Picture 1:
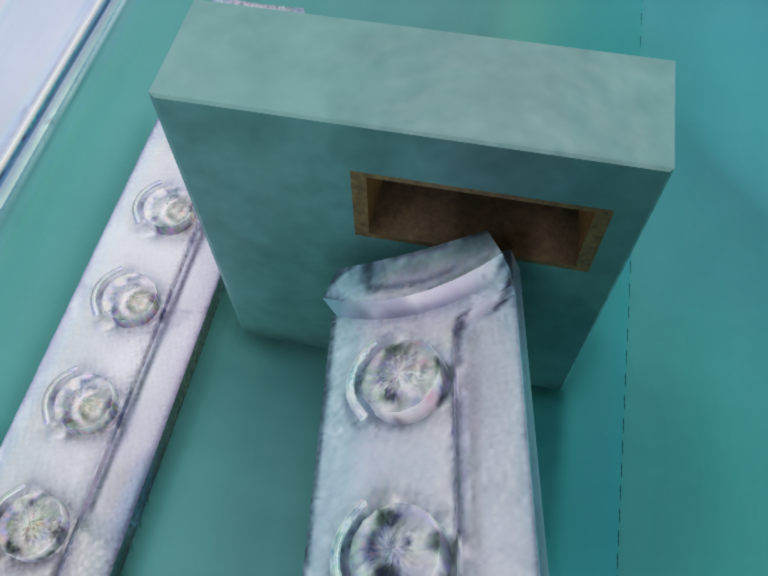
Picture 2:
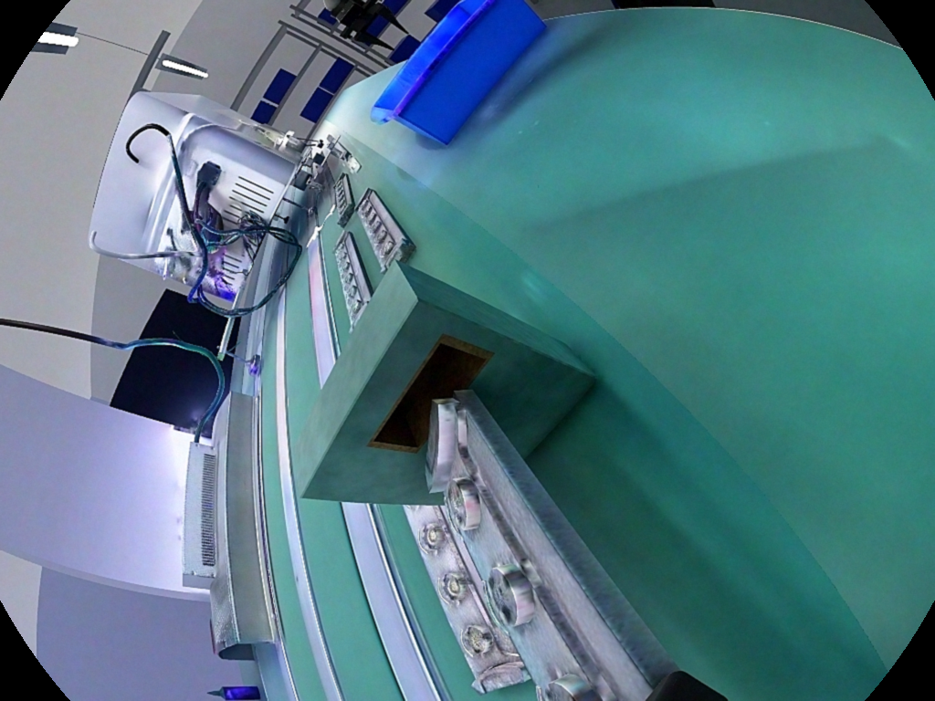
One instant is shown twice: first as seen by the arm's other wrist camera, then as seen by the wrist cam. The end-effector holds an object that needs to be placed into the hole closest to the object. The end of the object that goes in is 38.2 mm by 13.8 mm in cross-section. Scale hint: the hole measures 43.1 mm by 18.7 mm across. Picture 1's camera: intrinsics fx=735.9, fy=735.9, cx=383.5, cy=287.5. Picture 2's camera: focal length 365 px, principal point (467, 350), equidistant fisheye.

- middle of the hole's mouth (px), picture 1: (474, 223)
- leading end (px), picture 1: (421, 270)
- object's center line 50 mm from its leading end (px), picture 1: (418, 497)
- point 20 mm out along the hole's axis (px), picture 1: (459, 310)
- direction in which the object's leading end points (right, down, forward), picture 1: [0.04, -0.77, 0.64]
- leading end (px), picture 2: (446, 438)
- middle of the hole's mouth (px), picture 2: (427, 402)
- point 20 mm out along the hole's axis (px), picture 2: (449, 449)
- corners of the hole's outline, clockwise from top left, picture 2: (440, 343), (486, 359), (418, 447), (373, 441)
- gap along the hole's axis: 6 mm
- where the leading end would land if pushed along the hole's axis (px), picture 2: (440, 426)
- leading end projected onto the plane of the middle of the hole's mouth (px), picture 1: (426, 248)
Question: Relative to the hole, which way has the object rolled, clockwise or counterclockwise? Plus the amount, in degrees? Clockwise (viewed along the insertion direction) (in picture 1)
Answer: counterclockwise, 24.3°
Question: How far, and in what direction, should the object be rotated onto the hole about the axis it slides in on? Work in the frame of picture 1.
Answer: 24.3 degrees clockwise
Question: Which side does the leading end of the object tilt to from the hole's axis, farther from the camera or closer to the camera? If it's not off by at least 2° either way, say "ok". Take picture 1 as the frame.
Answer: farther
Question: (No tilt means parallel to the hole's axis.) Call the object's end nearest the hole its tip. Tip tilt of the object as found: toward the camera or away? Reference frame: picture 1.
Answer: As found, the tip is tilted 10.0° away from the camera.
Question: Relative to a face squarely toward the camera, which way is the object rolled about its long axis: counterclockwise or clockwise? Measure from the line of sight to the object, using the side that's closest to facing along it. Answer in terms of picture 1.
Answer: counterclockwise
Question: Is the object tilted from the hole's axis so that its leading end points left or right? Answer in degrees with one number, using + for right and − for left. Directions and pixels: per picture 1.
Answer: -8.6
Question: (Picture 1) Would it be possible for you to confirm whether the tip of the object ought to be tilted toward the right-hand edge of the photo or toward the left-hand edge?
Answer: It ought to be tilted toward the right-hand edge.
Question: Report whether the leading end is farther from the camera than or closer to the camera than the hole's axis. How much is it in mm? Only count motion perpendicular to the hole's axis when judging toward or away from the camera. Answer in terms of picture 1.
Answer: farther, 12 mm
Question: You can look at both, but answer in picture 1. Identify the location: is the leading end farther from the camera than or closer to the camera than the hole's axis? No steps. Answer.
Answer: farther
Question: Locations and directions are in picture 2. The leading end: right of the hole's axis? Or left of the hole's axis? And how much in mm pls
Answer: right, 1 mm
